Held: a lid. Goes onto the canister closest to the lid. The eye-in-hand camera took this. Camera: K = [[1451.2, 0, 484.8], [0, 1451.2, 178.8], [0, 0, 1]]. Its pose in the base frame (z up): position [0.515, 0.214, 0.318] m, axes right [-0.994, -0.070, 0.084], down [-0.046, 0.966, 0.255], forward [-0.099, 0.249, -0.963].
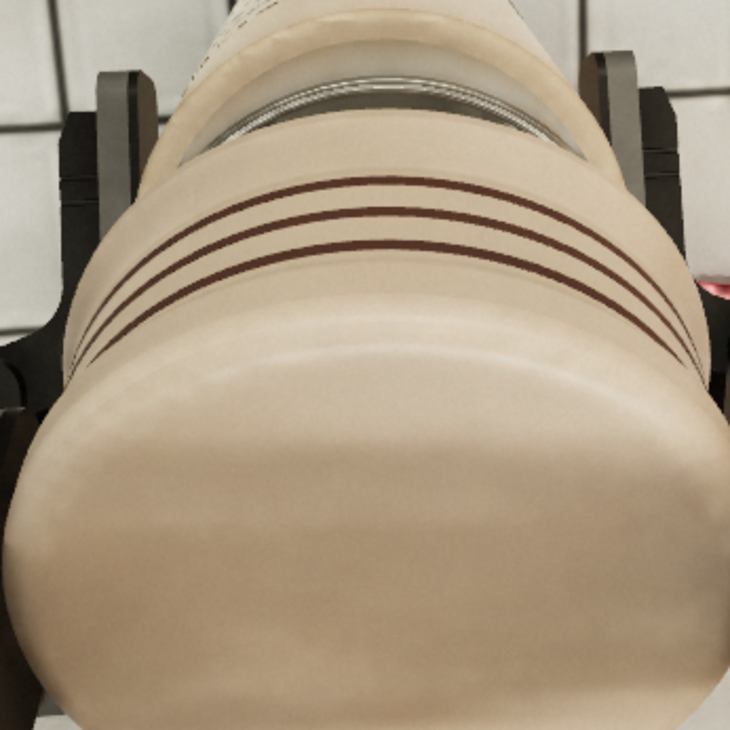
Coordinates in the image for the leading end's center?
(390, 378)
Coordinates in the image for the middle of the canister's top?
(389, 328)
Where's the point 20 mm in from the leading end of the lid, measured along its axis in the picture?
(389, 526)
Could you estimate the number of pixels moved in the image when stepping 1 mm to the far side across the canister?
8.5
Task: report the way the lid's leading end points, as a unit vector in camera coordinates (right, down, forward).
[-0.05, -0.55, 0.83]
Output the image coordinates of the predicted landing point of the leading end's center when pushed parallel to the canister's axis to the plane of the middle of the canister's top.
(388, 332)
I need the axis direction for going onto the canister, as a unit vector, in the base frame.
[0.00, 0.00, -1.00]
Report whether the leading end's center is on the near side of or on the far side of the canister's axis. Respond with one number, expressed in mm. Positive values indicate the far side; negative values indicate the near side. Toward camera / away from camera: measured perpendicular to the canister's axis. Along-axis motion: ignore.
0
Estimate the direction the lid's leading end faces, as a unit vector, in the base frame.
[-0.01, -0.32, -0.95]
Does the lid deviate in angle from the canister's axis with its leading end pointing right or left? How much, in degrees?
3° right
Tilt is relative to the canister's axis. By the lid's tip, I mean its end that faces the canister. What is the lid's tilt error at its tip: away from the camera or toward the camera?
The tip is off by 19° toward the camera.
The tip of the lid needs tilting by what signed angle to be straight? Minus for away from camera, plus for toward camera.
-19°
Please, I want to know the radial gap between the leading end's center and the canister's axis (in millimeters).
0
